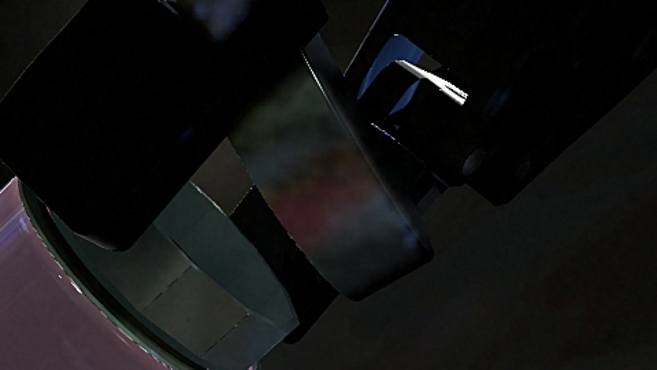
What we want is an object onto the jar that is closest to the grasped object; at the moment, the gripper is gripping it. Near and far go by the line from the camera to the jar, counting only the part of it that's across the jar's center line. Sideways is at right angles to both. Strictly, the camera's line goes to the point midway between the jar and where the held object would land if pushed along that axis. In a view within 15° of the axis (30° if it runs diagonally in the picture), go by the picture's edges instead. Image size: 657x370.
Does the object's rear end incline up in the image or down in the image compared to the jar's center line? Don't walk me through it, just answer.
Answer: Down
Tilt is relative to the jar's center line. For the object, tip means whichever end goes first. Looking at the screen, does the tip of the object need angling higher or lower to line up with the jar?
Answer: Lower
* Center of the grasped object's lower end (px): (280,164)
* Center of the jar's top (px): (206,230)
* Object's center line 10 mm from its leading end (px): (341,128)
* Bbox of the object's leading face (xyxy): [181, 18, 361, 302]
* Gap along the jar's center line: 14.0 mm
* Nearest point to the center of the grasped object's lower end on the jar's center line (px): (279,164)
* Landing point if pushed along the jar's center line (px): (206,231)
